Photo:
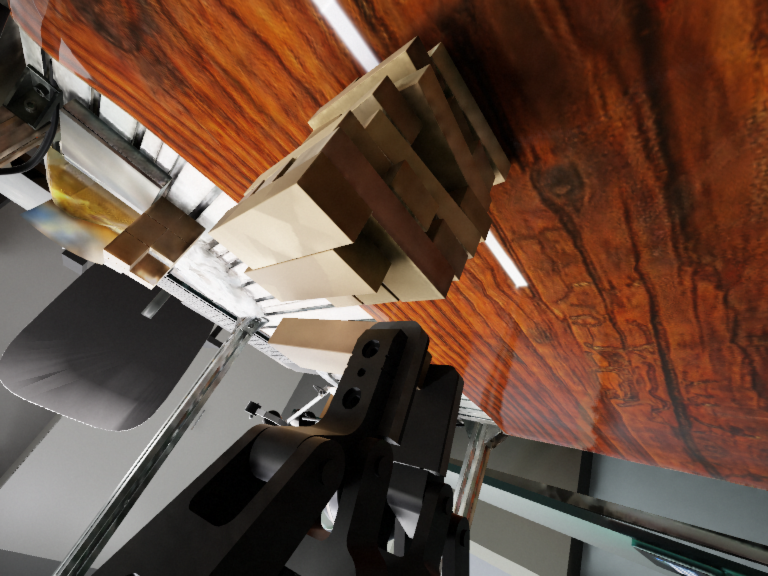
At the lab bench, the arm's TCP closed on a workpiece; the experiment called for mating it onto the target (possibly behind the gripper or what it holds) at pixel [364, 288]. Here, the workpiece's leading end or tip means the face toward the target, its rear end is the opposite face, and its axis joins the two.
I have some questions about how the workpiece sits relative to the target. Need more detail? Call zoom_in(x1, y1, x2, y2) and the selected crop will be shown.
zoom_in(200, 220, 440, 460)
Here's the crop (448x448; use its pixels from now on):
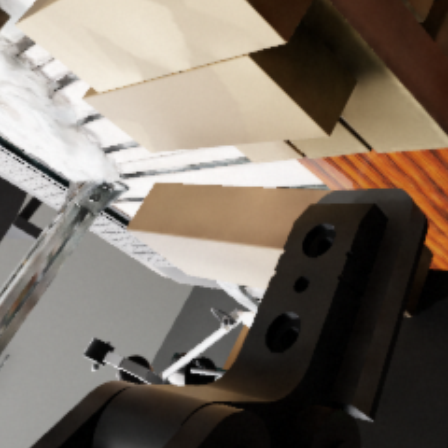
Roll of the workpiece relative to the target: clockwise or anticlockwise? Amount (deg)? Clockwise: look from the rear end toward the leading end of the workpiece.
clockwise, 5°
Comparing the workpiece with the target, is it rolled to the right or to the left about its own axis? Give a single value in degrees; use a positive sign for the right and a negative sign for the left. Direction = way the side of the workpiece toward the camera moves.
+5
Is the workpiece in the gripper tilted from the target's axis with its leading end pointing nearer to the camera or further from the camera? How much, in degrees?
further, 1°
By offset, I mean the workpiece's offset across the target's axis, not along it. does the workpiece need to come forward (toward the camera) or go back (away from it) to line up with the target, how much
forward, 2.6 mm
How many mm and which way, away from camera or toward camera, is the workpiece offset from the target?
2.6 mm away from the camera.
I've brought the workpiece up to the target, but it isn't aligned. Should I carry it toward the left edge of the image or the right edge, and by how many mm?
The left edge, 4.0 mm
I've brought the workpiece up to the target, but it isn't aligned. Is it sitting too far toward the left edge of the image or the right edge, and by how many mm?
The right edge, 4.0 mm
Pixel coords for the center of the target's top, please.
x=307, y=128
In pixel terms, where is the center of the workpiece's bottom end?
x=280, y=213
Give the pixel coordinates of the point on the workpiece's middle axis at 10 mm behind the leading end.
x=262, y=250
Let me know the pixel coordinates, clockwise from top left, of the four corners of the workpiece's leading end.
x=154, y=181, x=381, y=191, x=435, y=254, x=212, y=229
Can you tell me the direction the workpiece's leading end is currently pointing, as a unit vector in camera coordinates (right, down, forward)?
[0.37, -0.79, 0.49]
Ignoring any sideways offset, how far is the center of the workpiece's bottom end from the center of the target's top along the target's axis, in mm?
22.5 mm
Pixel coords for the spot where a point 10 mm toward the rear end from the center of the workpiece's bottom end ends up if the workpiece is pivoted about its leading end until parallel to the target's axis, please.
x=261, y=250
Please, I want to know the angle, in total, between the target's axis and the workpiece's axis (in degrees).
2°
